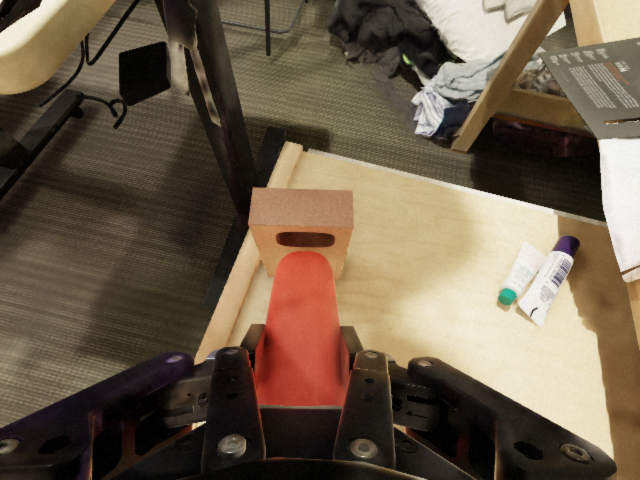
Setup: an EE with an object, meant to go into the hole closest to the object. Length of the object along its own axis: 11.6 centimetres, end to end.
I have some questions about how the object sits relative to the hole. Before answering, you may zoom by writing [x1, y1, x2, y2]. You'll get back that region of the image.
[180, 160, 440, 420]
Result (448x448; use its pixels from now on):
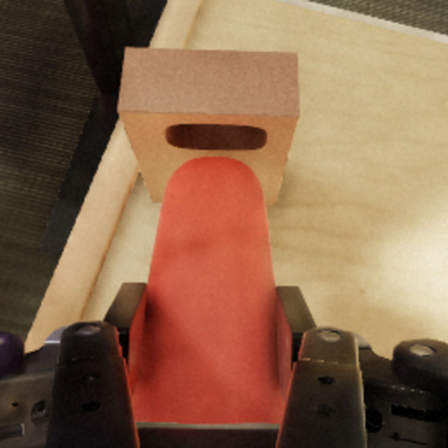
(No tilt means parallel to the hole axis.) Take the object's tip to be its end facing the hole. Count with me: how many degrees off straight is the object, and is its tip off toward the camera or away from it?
13 degrees, away from the camera.
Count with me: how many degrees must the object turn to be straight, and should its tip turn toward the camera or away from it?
13 degrees, toward the camera.
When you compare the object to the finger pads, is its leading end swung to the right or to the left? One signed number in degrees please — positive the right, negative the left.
0
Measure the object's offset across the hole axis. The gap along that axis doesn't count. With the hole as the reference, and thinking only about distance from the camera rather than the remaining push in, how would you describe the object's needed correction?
Closer to the camera
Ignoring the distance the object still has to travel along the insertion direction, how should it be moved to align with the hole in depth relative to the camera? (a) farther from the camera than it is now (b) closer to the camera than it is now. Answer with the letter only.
b
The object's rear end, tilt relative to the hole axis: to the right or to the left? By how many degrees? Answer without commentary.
0°
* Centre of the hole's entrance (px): [216, 137]
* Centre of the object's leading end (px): [215, 165]
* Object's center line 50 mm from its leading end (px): [211, 301]
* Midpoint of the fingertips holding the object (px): [211, 315]
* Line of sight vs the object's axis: 55°
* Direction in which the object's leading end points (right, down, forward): [0.00, -0.79, 0.61]
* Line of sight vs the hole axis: 65°
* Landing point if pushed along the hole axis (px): [215, 149]
